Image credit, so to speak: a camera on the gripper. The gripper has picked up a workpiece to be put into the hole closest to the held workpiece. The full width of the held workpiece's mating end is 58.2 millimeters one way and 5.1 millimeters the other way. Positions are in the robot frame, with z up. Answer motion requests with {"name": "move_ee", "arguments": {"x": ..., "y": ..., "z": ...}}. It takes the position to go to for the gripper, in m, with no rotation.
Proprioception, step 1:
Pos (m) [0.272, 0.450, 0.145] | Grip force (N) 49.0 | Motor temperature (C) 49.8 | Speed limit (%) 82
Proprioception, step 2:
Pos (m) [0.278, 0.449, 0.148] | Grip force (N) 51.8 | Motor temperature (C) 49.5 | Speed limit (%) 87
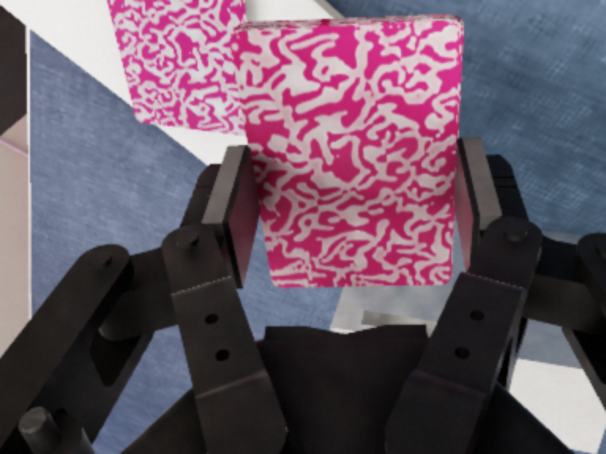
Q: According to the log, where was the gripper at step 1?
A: [0.272, 0.450, 0.145]
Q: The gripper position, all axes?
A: [0.278, 0.449, 0.148]
